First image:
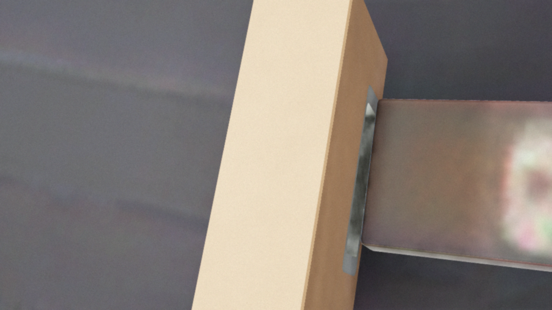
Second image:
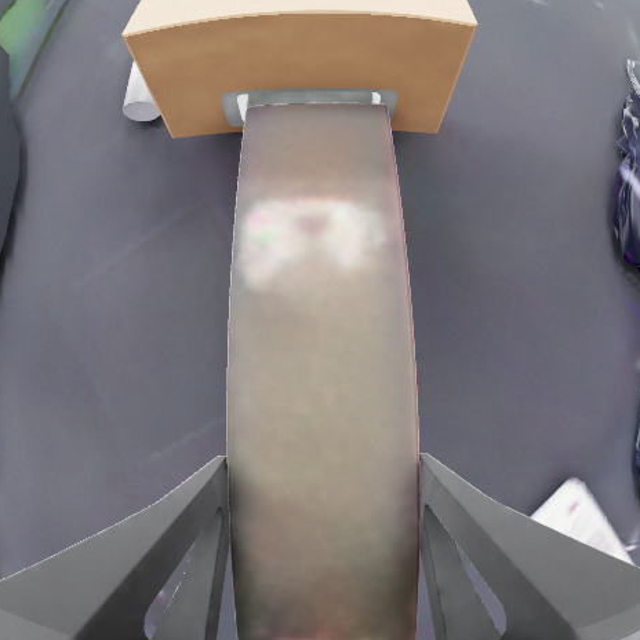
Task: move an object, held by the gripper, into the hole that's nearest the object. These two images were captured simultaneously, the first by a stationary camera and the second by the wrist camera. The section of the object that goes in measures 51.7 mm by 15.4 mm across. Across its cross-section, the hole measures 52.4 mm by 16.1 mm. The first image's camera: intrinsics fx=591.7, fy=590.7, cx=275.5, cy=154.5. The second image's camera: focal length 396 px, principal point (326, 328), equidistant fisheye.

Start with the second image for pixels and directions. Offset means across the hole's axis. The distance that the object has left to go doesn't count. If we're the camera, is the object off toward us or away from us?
away from us
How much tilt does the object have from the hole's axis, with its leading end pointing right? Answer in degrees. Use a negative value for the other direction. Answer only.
-1
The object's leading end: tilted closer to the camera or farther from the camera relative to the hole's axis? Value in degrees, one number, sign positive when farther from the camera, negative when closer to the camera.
+1
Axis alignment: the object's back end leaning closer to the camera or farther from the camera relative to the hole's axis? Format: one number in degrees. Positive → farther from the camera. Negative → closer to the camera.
-1
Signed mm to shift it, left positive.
3.1 mm
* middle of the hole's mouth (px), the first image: (362, 180)
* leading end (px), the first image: (371, 173)
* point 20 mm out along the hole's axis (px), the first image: (420, 185)
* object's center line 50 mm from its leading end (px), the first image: (527, 184)
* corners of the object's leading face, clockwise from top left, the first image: (376, 97), (384, 112), (367, 249), (357, 243)
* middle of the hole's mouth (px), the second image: (308, 106)
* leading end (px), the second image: (317, 114)
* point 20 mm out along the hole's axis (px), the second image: (307, 146)
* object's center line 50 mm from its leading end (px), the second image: (318, 228)
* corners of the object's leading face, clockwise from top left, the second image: (246, 103), (387, 102), (382, 128), (252, 129)
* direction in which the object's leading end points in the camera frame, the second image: [-0.02, -0.97, 0.23]
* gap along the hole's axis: 2.6 mm
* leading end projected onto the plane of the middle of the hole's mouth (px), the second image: (317, 109)
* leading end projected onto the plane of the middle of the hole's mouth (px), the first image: (364, 173)
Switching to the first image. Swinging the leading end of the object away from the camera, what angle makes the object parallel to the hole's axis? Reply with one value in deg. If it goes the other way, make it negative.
-1
